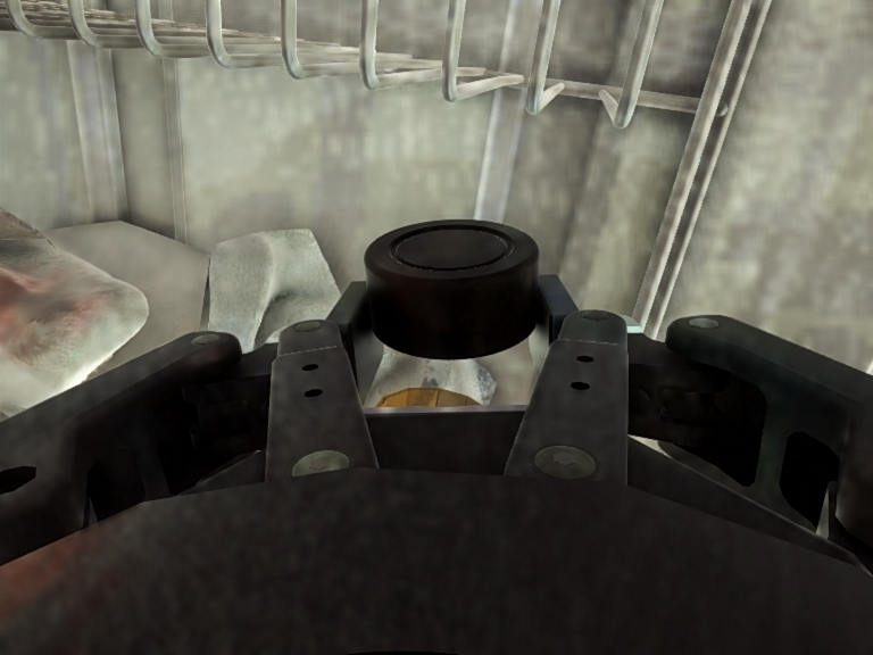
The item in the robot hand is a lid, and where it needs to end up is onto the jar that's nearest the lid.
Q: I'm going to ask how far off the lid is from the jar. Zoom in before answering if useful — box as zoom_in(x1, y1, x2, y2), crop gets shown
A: zoom_in(280, 170, 650, 540)
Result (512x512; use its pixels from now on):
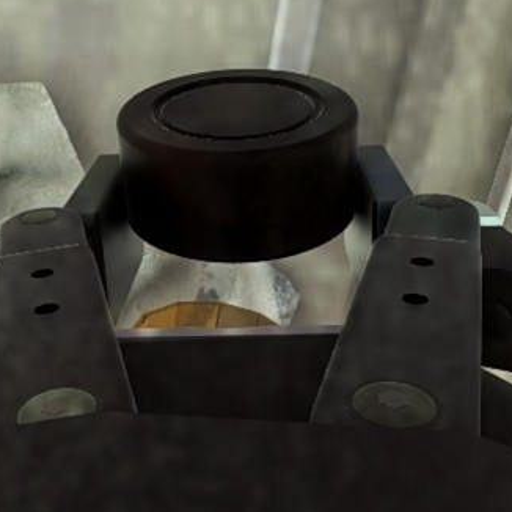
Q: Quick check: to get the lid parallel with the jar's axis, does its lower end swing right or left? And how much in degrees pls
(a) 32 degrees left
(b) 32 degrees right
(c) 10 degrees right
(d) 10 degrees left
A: d
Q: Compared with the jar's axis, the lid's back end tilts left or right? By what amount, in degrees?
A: left, 10 degrees
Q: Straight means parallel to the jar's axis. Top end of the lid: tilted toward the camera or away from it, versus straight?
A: Toward
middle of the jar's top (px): (216, 349)
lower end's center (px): (240, 202)
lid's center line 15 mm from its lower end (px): (238, 129)
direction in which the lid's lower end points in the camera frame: [0.04, 0.88, 0.48]
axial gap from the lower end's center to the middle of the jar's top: 34.3 mm
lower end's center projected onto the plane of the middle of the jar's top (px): (216, 349)
